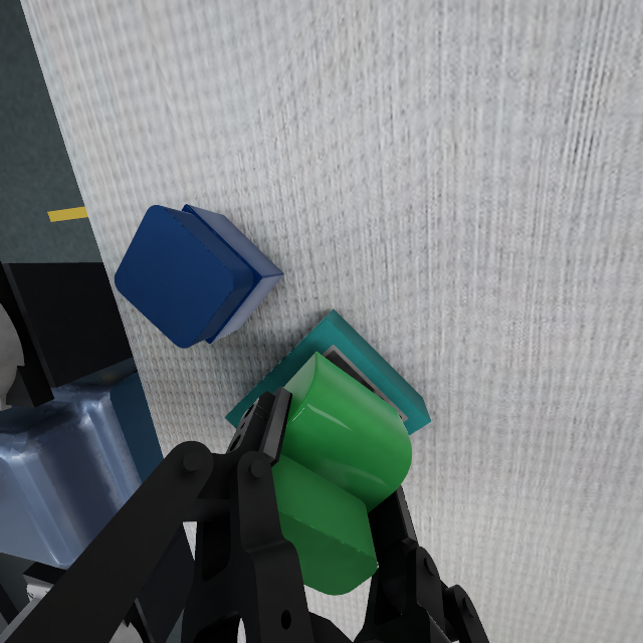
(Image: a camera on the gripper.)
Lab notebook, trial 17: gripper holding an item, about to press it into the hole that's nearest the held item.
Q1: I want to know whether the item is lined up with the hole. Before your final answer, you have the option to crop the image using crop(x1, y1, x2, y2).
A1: crop(140, 270, 440, 570)
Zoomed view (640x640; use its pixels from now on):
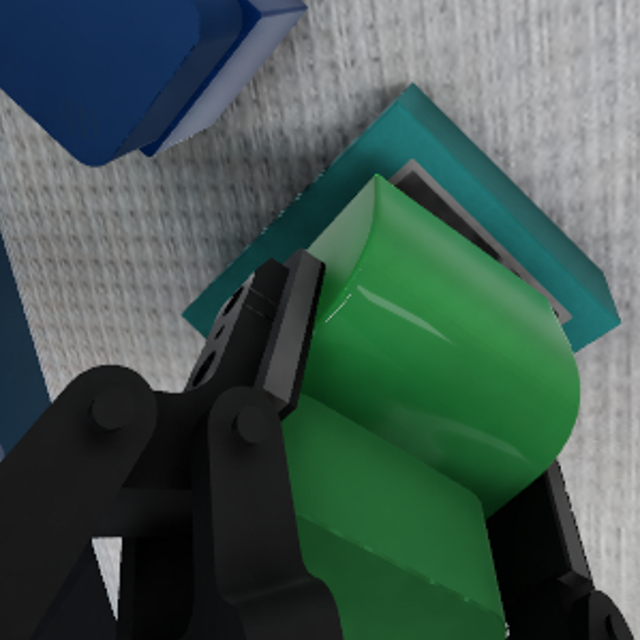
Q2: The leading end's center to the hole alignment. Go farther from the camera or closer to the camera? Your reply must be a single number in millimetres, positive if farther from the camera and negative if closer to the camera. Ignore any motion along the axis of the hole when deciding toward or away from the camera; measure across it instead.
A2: +9
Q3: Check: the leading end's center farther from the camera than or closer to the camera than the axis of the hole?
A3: Closer
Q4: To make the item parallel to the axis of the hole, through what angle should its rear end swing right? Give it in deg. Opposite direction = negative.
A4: -15
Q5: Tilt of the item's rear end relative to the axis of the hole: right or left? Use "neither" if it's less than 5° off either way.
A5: Right
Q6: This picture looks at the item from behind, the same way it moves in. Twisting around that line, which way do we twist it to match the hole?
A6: Clockwise.
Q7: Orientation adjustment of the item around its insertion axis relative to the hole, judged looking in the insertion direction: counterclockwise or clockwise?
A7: clockwise
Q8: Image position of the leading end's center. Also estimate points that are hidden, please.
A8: (391, 316)
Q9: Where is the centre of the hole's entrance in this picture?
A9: (414, 299)
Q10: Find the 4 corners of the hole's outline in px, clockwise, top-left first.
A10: (283, 285), (412, 168), (560, 315), (415, 413)
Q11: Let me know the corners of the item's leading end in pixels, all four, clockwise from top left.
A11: (375, 171), (549, 300), (404, 435), (232, 333)
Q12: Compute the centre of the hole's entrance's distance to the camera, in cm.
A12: 17.2 cm
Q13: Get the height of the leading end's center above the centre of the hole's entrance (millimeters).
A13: 22 mm
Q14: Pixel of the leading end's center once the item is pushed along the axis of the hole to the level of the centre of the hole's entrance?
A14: (405, 272)
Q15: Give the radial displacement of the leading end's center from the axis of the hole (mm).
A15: 10 mm
